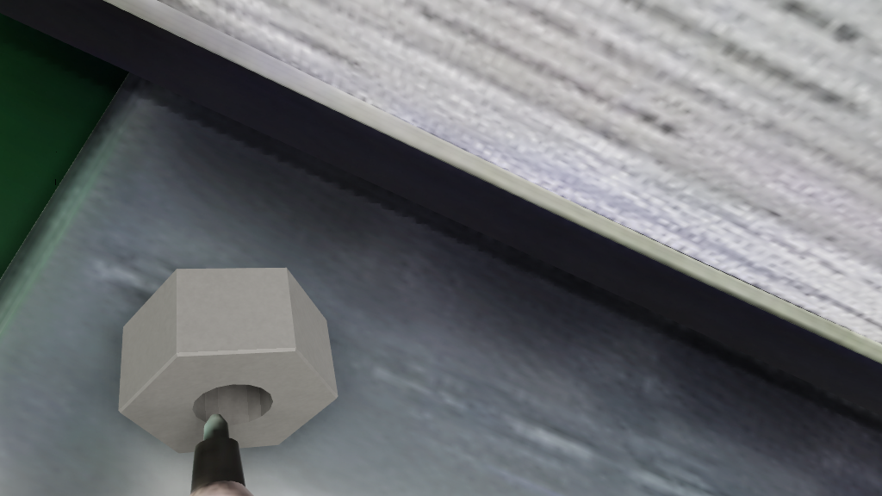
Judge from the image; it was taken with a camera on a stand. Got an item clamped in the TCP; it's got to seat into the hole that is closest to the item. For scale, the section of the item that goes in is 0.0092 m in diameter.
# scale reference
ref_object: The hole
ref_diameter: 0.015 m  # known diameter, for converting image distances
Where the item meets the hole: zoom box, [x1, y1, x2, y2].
[100, 256, 340, 496]
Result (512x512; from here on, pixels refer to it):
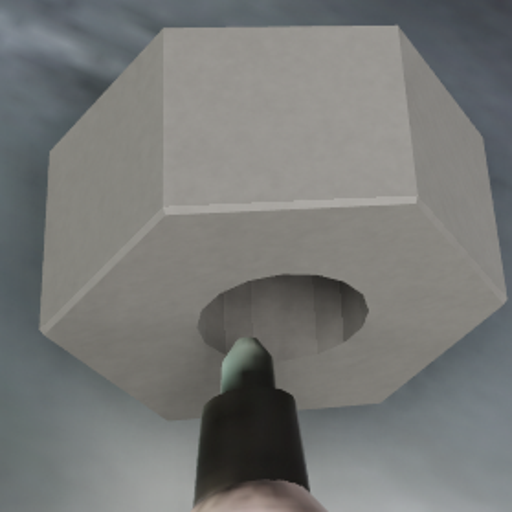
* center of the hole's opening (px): [284, 319]
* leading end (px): [247, 342]
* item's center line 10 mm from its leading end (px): [250, 446]
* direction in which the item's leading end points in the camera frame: [-0.21, -0.75, 0.63]
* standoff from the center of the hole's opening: 3 mm
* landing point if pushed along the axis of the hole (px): [246, 313]
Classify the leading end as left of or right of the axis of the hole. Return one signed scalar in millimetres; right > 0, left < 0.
-3
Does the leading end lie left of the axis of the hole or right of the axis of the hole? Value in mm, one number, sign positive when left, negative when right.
+3
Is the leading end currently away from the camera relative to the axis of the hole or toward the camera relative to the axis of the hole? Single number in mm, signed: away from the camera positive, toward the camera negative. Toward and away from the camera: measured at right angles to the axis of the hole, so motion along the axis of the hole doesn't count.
-2
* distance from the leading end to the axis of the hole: 4 mm
